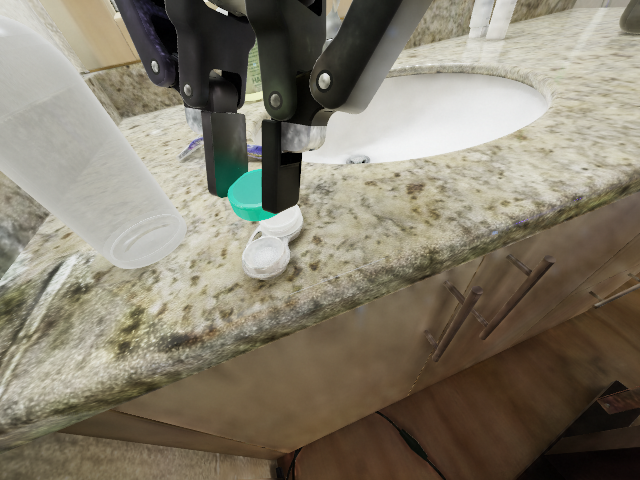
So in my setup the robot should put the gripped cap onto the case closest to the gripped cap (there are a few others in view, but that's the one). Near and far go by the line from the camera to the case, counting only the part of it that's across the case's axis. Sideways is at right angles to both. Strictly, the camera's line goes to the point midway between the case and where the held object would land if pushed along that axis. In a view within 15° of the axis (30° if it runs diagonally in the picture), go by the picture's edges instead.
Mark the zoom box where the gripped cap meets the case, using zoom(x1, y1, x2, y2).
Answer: zoom(190, 150, 350, 310)
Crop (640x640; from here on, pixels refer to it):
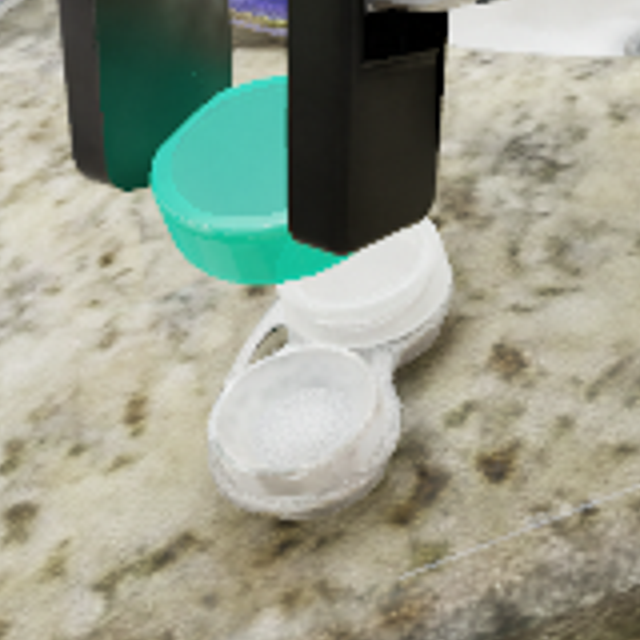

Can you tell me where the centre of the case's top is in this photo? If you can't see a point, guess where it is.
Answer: (293, 405)

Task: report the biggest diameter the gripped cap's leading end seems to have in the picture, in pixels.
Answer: 239

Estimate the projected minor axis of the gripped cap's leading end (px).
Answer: 158

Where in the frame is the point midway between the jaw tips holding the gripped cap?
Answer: (258, 196)

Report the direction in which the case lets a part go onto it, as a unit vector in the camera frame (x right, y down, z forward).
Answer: [0.14, 0.69, 0.71]

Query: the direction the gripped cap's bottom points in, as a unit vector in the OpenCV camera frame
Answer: [0.10, 0.58, 0.81]

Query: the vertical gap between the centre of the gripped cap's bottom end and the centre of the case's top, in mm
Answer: 37.1

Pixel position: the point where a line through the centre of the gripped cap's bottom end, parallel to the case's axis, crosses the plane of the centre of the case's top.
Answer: (358, 384)

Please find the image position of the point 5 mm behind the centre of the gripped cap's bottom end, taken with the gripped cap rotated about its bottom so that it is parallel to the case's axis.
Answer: (275, 164)

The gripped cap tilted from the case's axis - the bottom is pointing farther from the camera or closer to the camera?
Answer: farther

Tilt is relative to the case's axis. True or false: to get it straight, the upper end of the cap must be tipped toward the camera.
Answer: False
